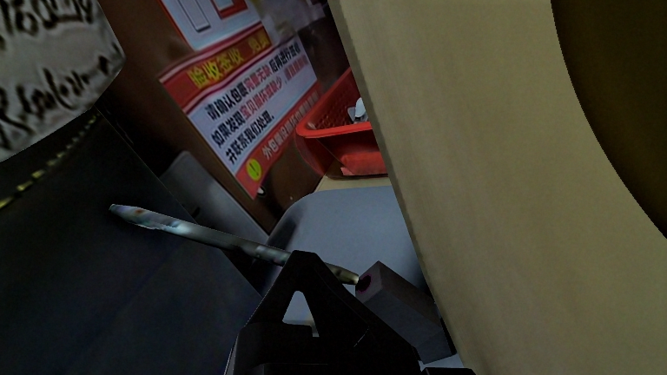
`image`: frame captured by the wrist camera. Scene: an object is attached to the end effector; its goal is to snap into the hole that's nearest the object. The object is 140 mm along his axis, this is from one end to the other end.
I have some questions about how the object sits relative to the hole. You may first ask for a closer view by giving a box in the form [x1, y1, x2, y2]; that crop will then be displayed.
[310, 220, 410, 320]
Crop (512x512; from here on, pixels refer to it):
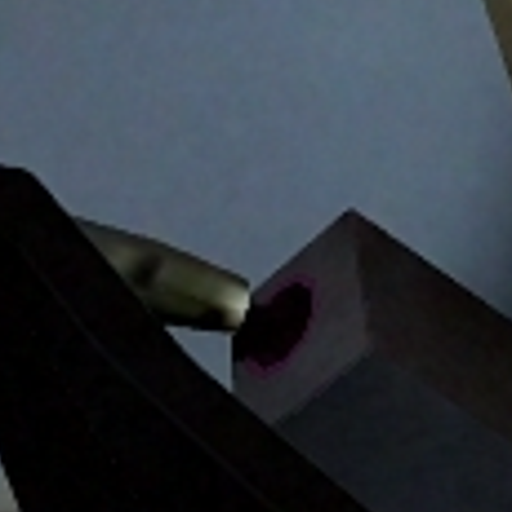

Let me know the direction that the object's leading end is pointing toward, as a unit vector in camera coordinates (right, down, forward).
[0.95, 0.31, 0.11]

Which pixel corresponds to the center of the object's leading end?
(239, 306)

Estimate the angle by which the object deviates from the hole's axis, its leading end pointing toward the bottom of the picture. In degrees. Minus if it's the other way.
-17

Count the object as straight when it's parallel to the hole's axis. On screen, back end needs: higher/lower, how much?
Higher, 17°

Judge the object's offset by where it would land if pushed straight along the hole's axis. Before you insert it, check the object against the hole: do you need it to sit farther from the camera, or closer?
Closer

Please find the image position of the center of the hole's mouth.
(281, 324)

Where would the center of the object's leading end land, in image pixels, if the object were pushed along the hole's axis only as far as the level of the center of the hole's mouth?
(266, 323)

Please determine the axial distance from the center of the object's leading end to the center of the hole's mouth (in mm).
4 mm

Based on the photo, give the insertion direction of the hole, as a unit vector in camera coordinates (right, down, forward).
[0.78, 0.58, 0.24]

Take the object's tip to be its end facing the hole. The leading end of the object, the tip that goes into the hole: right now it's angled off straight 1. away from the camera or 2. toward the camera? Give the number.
2

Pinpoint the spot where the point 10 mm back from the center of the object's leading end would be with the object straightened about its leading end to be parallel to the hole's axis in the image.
(172, 261)

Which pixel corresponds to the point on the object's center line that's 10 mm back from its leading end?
(157, 282)
